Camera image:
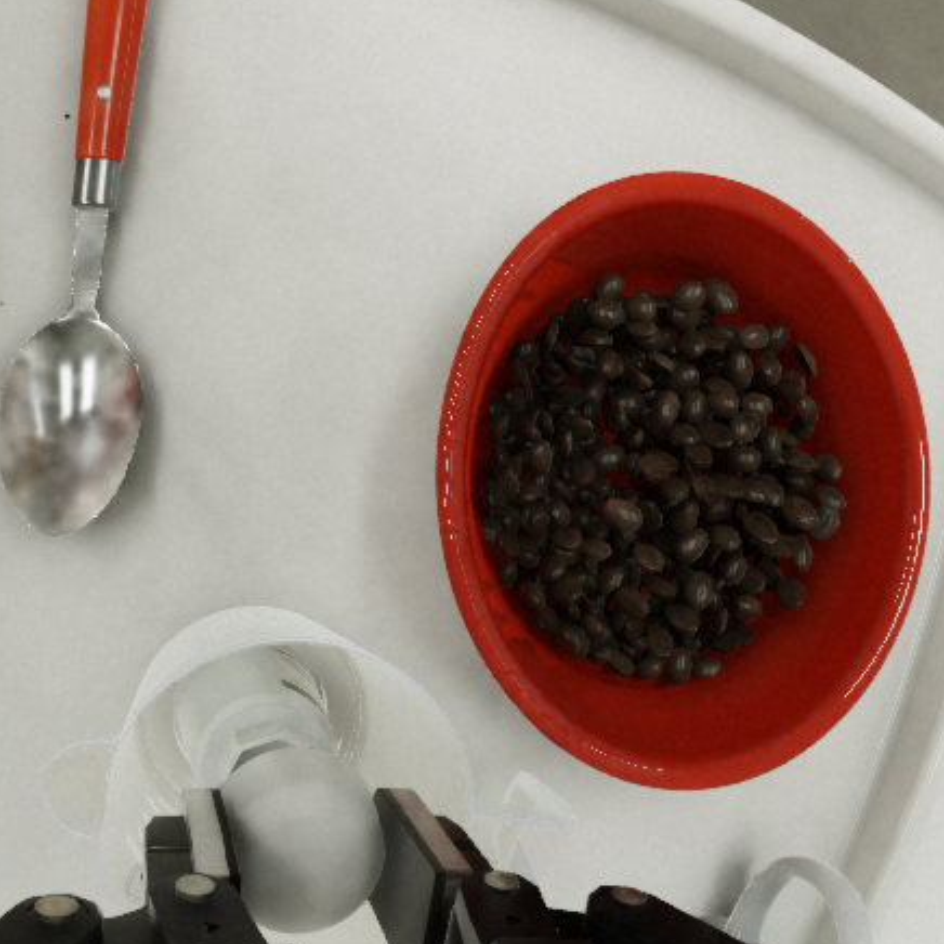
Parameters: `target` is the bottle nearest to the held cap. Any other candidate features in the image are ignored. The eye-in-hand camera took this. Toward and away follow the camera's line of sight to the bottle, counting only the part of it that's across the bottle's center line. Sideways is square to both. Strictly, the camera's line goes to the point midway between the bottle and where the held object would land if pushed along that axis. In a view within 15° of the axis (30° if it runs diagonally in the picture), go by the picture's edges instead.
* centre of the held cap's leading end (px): [291, 830]
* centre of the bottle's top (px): [274, 787]
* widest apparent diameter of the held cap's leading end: 175 px
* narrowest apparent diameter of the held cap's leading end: 155 px
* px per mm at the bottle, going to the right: 4.4
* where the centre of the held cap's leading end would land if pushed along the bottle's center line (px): [267, 757]
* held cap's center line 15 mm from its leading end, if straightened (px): [302, 865]
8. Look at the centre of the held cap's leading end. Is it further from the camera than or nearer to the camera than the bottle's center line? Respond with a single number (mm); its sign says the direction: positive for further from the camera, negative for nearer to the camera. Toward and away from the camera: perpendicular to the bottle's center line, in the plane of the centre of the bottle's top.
-7.5
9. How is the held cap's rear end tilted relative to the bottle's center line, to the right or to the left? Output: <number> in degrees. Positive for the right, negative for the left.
1.7
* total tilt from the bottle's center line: 2.5 deg
